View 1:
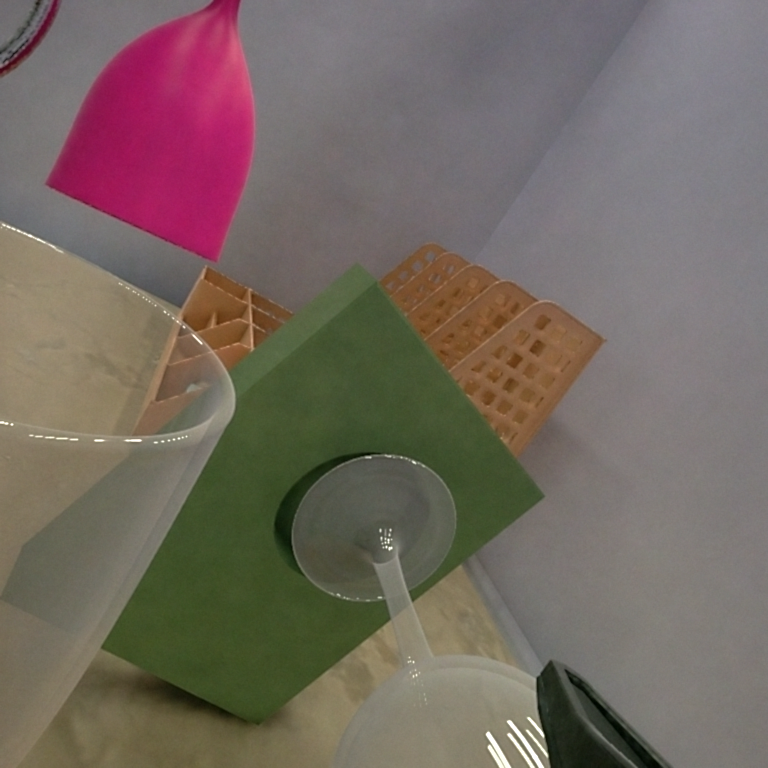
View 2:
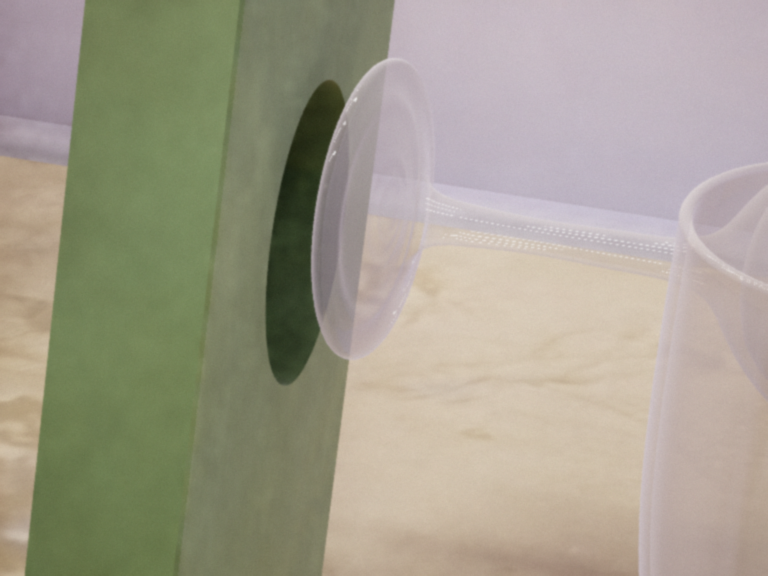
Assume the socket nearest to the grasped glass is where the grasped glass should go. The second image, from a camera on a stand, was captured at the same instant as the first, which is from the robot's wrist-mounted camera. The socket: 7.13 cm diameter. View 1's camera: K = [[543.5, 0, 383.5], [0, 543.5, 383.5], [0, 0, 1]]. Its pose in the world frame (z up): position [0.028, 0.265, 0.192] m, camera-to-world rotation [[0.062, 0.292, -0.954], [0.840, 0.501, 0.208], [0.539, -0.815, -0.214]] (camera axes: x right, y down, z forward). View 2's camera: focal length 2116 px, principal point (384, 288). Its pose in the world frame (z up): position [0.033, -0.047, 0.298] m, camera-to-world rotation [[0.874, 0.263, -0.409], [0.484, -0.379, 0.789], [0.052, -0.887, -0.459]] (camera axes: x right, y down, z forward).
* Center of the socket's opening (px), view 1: (354, 521)
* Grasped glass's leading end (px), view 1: (375, 528)
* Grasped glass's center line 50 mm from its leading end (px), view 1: (402, 611)
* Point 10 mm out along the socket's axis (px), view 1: (360, 535)
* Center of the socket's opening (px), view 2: (309, 233)
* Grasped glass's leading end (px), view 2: (370, 208)
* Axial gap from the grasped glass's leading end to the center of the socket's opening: 13.6 mm
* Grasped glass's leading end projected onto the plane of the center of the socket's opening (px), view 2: (312, 200)
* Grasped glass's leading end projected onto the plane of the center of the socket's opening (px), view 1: (367, 509)

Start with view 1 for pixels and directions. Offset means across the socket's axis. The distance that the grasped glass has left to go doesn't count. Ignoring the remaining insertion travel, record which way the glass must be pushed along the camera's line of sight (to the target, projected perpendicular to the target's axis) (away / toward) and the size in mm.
Away, 3.6 mm

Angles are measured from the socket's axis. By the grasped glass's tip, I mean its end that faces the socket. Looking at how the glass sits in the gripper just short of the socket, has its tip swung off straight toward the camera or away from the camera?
Its tip has swung 8.2° away from the camera.

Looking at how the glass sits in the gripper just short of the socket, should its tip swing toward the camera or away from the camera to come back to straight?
Its tip should swing 8.2° toward the camera.

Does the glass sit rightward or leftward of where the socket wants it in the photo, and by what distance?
Rightward, 7.1 mm

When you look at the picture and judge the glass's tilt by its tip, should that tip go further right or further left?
The tip should go further left.

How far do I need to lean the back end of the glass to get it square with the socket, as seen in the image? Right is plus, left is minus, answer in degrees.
2.9°

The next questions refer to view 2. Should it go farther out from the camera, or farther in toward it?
Farther out from the camera, 1.8 mm.
